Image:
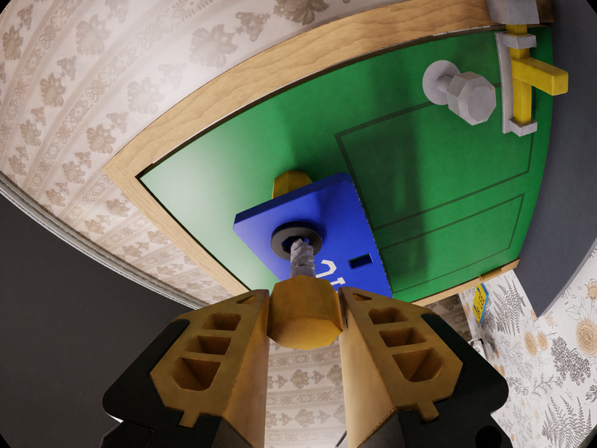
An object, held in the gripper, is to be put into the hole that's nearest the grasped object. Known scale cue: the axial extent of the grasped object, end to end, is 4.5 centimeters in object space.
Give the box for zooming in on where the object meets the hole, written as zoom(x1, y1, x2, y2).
zoom(250, 210, 370, 330)
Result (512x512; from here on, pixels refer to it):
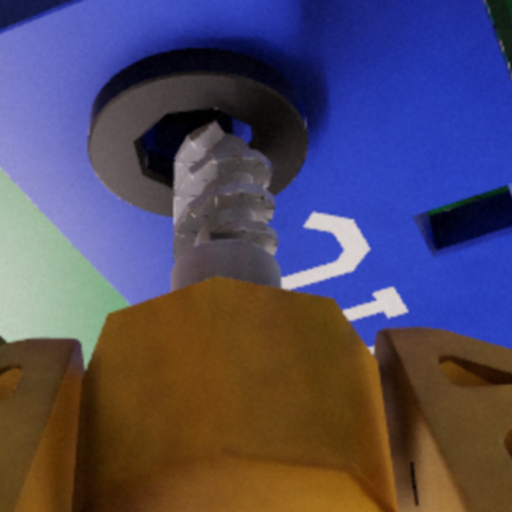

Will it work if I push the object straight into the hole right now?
No. Tilt the object's tail end 6° to the far side, pivoting on its leading end. Shift the object 0.26 cm left and 0.15 cm to the far side. Then push it straight in.

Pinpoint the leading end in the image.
(222, 152)

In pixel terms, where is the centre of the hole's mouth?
(197, 152)

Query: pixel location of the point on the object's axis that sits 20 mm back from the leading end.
(226, 296)

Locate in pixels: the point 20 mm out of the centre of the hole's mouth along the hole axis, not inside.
(202, 306)

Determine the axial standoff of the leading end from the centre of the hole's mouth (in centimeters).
0.16

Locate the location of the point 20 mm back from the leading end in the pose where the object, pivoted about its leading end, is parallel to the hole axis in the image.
(230, 310)

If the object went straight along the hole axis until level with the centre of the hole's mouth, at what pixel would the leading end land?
(221, 141)
